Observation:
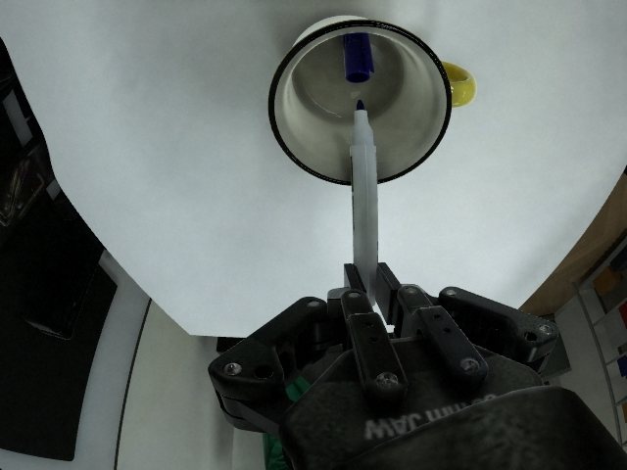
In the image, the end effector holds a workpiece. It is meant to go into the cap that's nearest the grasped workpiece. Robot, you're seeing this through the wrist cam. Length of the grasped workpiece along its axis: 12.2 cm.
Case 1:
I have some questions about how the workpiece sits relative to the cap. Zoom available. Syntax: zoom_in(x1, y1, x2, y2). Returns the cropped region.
zoom_in(310, 20, 430, 140)
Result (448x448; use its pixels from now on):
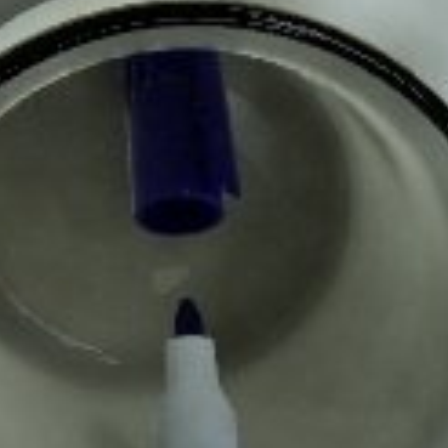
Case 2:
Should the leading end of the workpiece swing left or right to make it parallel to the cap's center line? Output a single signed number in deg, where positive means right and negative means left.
-1
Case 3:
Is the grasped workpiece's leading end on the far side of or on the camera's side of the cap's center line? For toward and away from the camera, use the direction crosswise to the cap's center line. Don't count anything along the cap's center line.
Camera's side
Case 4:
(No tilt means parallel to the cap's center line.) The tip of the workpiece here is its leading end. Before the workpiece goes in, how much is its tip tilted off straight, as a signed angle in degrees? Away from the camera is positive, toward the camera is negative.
-7°
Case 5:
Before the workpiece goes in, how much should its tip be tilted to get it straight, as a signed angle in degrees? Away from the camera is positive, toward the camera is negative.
+7°
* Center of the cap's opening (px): (179, 216)
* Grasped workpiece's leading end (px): (186, 297)
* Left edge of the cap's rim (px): (140, 218)
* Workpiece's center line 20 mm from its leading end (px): (194, 419)
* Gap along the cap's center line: 19.7 mm
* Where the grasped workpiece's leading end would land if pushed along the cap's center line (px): (177, 193)
